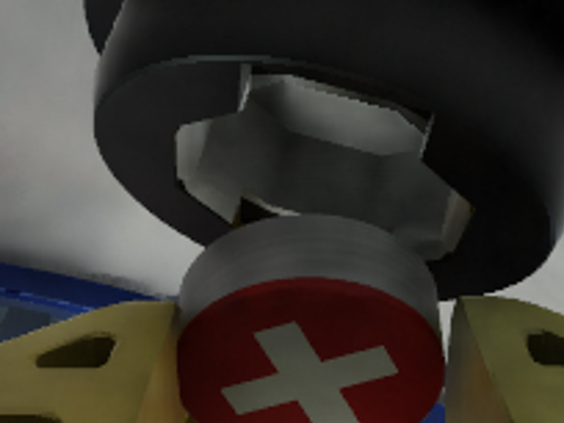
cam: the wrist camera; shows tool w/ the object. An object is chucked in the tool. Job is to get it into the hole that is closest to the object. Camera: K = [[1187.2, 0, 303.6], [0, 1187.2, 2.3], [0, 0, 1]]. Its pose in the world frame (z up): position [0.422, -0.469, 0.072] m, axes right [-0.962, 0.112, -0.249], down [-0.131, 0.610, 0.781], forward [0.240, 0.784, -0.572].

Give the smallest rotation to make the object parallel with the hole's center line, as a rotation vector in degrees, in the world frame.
[-17, 16, 0]

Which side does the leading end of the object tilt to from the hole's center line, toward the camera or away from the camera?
Away

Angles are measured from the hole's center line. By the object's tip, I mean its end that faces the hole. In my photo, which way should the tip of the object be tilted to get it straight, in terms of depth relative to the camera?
Toward the camera

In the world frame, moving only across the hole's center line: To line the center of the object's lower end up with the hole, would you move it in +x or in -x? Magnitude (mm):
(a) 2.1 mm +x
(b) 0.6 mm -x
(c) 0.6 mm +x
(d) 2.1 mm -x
c

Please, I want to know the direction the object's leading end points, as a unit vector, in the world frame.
[0.27, 0.29, -0.92]

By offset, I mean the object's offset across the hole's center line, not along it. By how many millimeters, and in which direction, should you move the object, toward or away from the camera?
5.0 mm toward the camera

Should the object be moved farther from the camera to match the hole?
No
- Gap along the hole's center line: 8.3 mm
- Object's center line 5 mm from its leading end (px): (308,350)
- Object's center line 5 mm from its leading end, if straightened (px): (293,358)
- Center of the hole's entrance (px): (318,186)
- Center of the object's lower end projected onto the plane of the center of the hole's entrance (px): (331,217)
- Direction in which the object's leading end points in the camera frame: [0.00, -0.57, 0.82]

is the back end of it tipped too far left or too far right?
right

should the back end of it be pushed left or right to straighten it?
left
